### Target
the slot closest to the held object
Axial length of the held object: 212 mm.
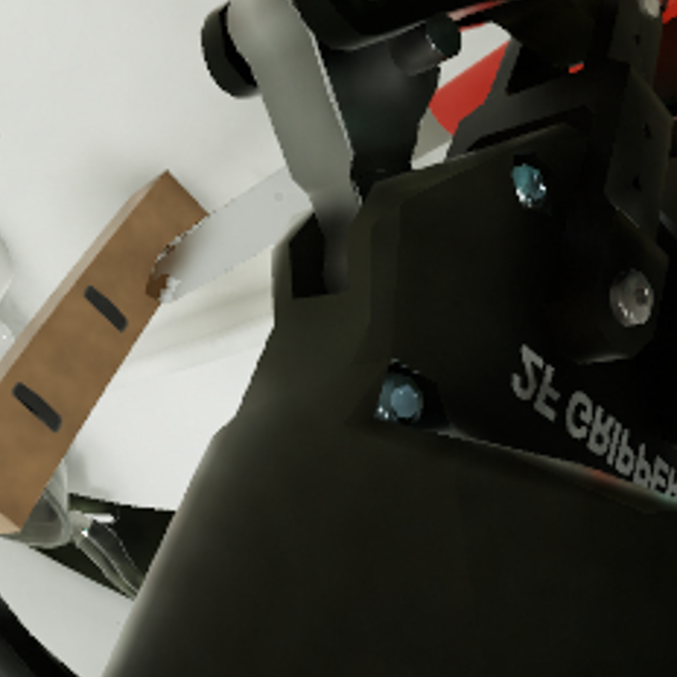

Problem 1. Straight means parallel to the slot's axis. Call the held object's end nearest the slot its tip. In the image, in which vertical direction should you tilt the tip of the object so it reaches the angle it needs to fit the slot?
Up
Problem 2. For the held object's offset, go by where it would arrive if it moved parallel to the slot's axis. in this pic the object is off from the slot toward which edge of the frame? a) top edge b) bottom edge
b
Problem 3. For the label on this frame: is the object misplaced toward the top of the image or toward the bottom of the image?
Bottom
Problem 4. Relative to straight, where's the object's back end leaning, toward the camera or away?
It's leaning away from the camera.
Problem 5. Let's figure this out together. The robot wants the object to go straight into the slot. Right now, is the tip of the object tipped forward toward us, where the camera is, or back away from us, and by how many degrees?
Forward toward us, 4 degrees.
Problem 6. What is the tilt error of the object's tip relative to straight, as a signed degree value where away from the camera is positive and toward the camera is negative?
-4°
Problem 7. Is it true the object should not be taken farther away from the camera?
Yes
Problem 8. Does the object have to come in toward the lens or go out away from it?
in
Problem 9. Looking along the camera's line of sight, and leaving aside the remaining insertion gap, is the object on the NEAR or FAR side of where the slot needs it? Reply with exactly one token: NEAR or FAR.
FAR
